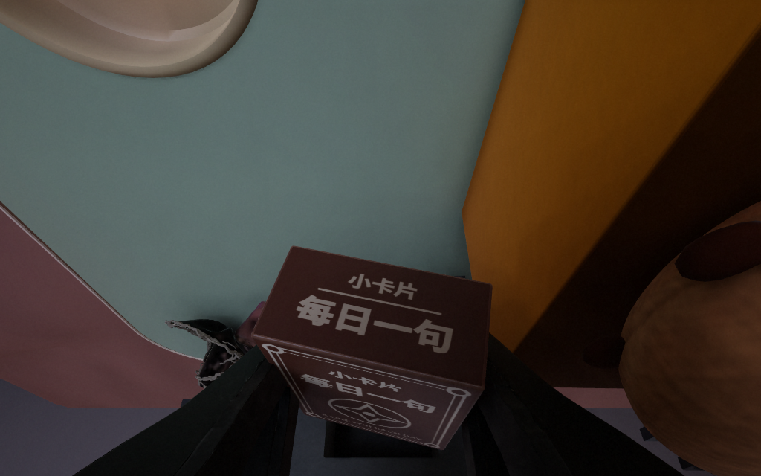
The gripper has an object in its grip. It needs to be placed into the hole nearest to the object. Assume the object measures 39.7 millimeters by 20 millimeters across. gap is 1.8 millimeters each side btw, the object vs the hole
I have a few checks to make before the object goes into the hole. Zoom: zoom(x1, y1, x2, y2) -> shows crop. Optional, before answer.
zoom(310, 156, 630, 476)
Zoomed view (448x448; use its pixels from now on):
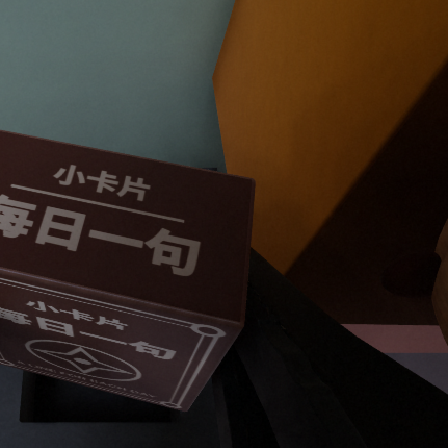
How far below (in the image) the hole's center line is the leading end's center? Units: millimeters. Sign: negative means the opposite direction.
4.5
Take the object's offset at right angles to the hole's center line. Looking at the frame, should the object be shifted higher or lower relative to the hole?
Higher
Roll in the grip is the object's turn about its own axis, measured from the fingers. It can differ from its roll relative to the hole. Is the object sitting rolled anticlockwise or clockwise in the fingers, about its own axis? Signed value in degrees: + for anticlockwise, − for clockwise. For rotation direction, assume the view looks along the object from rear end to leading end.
-14
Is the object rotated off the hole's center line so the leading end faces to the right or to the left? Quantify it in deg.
left, 1°
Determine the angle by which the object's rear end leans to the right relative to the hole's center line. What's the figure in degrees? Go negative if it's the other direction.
1
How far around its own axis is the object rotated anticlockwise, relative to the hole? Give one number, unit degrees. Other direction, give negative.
-13
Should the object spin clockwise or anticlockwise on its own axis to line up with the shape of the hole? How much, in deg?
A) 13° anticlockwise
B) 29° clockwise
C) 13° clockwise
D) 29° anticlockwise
A
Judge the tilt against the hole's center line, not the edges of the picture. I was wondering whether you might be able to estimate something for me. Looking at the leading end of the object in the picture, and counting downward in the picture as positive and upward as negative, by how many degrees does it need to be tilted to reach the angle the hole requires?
+2°
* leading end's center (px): [98, 335]
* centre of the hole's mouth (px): [99, 374]
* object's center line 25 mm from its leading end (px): [96, 293]
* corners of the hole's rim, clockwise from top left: [26, 332], [173, 331], [181, 422], [18, 422]
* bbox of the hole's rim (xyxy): [18, 331, 181, 422]
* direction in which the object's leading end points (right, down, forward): [0.01, 0.60, 0.80]
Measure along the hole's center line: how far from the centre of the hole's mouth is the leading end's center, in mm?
Unclear from nearly end-on: probably 34 to 52 mm. A side view would settle it.
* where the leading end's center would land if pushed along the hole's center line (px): [102, 392]
